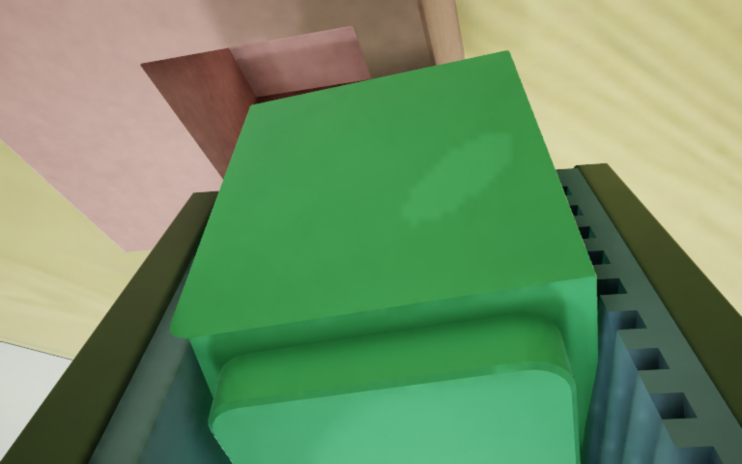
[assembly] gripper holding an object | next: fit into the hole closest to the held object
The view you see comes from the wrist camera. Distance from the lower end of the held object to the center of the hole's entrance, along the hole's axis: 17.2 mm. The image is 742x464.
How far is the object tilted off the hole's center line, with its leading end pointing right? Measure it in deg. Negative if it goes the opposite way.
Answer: 0
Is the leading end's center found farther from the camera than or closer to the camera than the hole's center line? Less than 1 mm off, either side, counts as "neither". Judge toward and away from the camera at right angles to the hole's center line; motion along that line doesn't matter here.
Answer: closer
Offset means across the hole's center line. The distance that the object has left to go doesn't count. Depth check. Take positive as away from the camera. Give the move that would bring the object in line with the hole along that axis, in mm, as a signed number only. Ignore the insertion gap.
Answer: +10.0
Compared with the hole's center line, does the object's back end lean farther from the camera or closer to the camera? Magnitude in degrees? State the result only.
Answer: closer, 18°
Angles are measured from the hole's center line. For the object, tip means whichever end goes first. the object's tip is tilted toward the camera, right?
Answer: no
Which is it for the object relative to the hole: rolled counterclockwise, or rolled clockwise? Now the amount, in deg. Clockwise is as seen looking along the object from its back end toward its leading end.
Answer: clockwise, 1°
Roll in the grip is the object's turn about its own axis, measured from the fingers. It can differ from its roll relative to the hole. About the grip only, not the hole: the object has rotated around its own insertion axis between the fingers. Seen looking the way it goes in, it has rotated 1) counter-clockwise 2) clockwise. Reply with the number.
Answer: 1
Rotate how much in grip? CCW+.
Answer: -8°
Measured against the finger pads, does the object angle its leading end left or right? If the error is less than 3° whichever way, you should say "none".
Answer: none
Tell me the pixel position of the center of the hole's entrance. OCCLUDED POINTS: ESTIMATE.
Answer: (283, 124)
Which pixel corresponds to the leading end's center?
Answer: (402, 185)
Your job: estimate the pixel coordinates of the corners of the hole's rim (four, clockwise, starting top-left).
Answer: (139, 63), (352, 25), (404, 175), (234, 195)
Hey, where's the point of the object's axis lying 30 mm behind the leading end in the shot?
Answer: (407, 359)
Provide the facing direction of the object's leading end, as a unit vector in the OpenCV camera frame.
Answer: [0.02, -0.62, 0.78]
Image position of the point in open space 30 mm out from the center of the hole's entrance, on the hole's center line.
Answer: (253, 288)
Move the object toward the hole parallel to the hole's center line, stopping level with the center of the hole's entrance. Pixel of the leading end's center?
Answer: (405, 94)
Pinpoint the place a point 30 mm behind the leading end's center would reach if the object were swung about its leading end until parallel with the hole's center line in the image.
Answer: (393, 404)
